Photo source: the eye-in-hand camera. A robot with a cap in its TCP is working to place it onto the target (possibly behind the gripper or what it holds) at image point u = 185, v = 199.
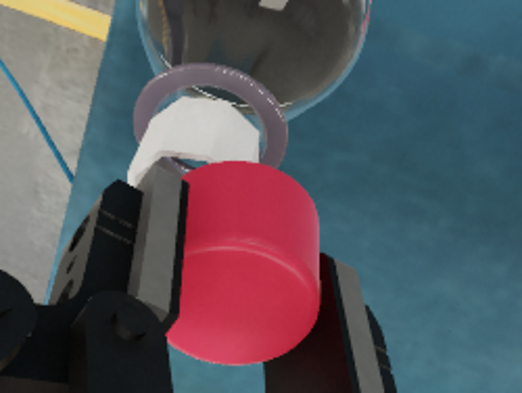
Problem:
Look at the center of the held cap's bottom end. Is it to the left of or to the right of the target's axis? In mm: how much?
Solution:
Right, 11.1 mm

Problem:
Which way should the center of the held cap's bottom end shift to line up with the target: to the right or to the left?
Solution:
Left

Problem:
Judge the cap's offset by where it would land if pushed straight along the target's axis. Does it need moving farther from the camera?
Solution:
Yes.

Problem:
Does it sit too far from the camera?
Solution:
No.

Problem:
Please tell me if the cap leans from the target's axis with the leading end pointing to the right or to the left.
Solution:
Left

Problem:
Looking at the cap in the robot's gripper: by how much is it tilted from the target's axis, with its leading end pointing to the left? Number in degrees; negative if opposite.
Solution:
7
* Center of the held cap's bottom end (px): [238, 224]
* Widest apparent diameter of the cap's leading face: 160 px
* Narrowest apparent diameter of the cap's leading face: 121 px
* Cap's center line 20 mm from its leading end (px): [230, 307]
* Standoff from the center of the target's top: 5.9 mm
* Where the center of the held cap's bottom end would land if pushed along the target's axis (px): [244, 203]
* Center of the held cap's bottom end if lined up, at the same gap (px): [178, 220]
